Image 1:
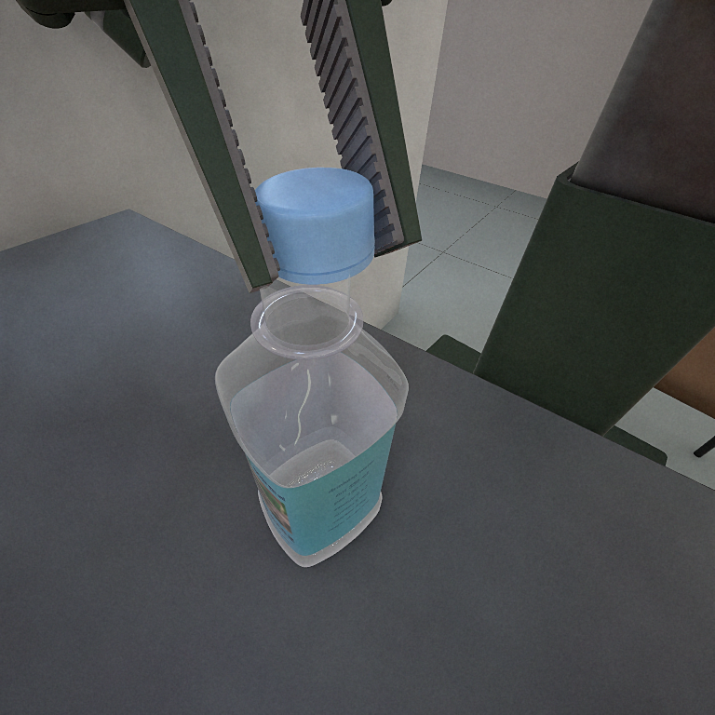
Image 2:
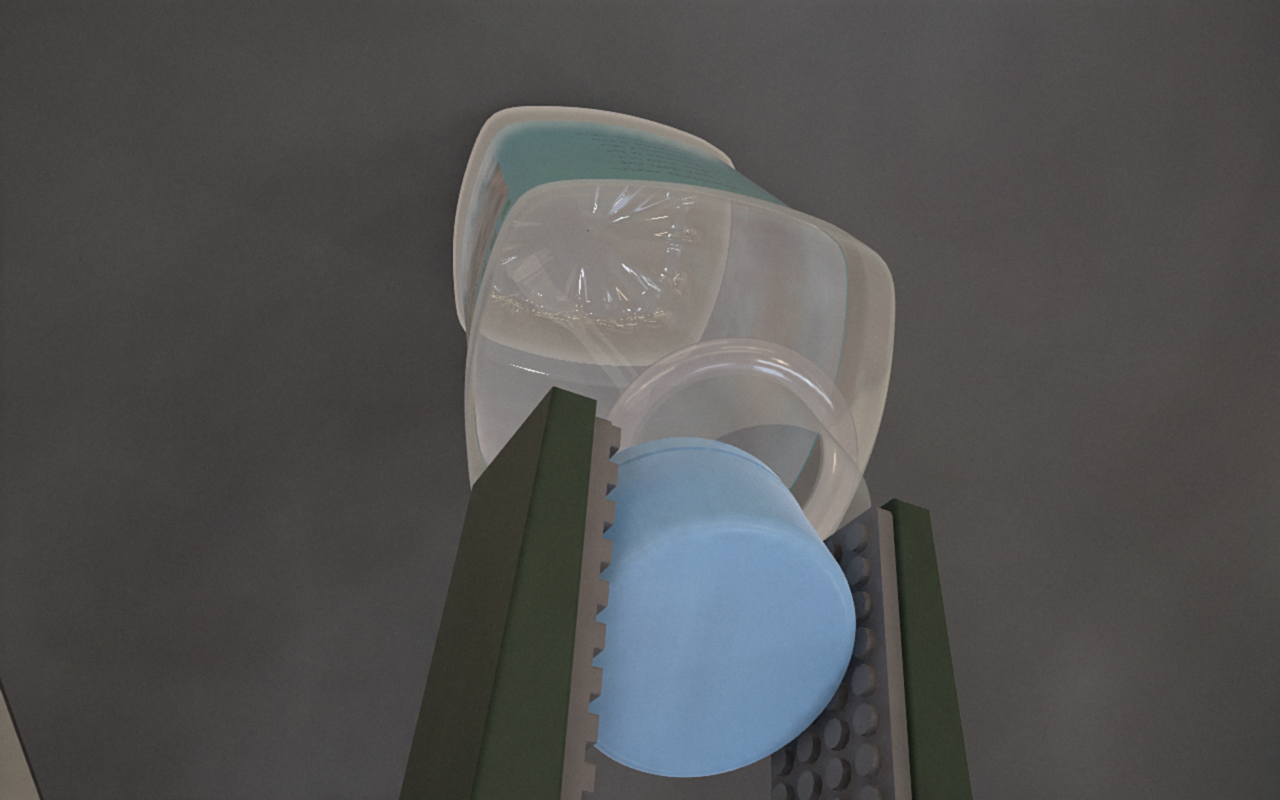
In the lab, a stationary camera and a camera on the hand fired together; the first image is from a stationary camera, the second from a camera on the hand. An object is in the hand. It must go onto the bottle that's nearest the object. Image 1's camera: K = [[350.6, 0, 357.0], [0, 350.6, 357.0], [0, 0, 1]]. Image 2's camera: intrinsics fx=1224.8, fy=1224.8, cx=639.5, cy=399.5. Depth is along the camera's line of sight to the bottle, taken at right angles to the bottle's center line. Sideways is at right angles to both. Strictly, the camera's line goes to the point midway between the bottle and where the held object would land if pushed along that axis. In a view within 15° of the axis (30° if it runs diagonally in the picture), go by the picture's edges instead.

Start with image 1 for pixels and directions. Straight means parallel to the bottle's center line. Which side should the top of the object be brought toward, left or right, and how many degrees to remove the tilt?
Right, 4.7°
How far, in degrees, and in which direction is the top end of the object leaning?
4.7° to the left
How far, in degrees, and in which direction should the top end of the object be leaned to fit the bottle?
4.7° to the right
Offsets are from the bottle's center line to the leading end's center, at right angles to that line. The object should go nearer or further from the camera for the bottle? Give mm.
Nearer, 10.2 mm.
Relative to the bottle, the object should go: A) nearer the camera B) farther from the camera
A
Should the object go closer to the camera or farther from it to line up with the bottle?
Closer
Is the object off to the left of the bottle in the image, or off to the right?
It's off to the right.
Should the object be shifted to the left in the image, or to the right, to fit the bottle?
It should be shifted to the left.
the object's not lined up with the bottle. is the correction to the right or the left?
to the left
